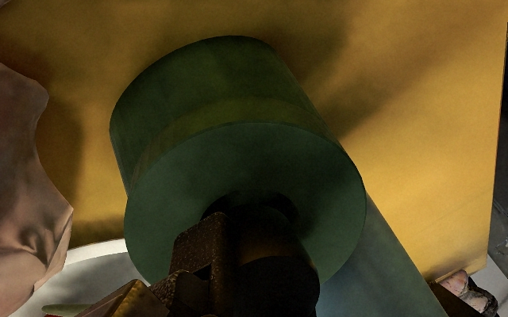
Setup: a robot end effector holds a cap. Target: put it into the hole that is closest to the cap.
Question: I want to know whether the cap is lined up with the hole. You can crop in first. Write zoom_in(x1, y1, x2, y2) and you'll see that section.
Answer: zoom_in(160, 87, 390, 317)
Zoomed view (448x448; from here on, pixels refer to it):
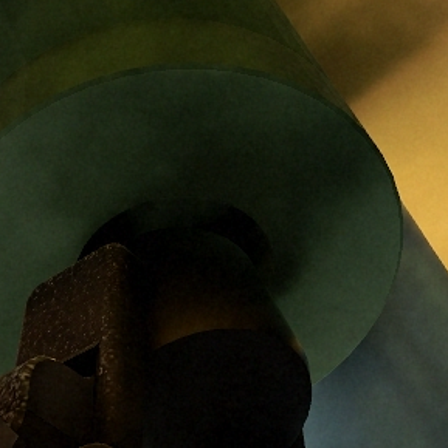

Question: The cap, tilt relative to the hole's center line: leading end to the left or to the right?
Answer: left

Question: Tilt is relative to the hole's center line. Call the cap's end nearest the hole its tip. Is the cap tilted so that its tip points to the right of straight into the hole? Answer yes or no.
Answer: no

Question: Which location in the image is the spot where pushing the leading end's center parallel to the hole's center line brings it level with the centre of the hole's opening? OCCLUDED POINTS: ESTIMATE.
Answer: (162,298)

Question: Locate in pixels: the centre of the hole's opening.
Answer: (175,280)

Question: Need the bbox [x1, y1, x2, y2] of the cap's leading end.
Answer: [65, 226, 260, 390]

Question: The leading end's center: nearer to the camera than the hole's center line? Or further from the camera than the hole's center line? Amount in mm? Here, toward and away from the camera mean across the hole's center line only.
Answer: further, 3.9 mm

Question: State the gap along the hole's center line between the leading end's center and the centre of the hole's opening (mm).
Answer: 3.8 mm

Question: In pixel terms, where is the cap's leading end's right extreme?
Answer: (260,284)

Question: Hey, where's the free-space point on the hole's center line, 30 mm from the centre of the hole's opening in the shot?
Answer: (202,405)

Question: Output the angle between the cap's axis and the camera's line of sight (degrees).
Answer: 40 deg

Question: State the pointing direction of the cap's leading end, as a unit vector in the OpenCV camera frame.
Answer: [-0.26, -0.41, 0.87]

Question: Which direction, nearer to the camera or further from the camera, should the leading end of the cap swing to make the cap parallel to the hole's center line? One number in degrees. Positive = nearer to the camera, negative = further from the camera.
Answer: 4

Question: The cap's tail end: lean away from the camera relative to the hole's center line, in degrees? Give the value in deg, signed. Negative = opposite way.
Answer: -4

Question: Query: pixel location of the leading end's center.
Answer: (165,312)

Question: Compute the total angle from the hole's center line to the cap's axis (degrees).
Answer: 8 deg
